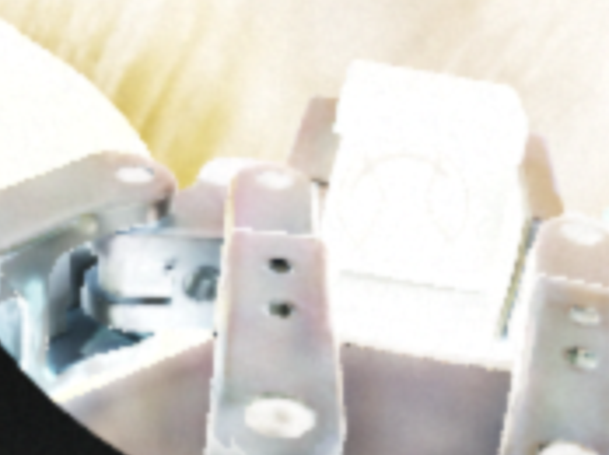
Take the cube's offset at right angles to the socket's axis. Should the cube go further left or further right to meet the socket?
right
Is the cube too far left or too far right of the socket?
left
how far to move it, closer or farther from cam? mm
farther, 11.4 mm
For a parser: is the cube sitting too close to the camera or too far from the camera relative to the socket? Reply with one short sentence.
It is too close to the camera.
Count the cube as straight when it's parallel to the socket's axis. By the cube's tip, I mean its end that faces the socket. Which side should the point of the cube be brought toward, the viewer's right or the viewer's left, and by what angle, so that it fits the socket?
The viewer's right, 5°
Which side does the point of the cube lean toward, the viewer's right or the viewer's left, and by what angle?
The viewer's left, 5°
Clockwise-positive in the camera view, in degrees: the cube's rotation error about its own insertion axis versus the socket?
-5°
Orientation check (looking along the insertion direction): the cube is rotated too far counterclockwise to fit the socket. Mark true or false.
True
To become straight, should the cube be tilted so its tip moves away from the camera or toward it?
It should be tilted so its tip moves away from the camera.
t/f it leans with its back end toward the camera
false
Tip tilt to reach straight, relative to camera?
4° away from the camera.
